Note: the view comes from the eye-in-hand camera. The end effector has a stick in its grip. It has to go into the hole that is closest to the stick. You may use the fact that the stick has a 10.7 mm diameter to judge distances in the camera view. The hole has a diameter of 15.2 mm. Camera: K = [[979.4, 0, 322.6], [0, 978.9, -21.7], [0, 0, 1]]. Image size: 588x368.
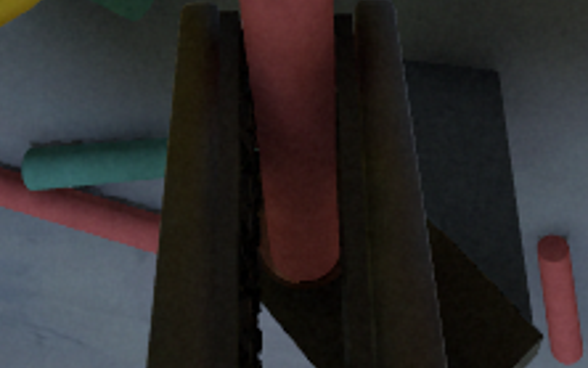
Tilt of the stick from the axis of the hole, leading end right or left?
Left
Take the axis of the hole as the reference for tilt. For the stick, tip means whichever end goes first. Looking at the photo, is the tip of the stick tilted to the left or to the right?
To the left.
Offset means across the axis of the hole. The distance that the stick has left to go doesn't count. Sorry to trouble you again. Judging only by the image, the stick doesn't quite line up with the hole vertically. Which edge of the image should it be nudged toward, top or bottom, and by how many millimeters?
Top, 3 mm
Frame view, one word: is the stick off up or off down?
down
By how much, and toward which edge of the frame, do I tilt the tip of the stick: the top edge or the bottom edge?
13° toward the top edge
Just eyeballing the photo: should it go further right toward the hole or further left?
It should go further left.
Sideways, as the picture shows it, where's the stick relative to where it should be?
Too far right
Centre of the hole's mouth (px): (305, 233)
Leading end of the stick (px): (305, 247)
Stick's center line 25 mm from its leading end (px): (300, 175)
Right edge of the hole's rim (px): (352, 231)
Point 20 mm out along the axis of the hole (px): (277, 208)
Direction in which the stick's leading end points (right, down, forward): [0.01, 0.60, 0.80]
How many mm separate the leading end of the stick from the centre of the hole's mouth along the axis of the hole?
Hard to tell from nearly end-on: about 0 to 12 mm. A side view would settle it.
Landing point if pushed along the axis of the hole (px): (309, 250)
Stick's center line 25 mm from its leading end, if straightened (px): (268, 217)
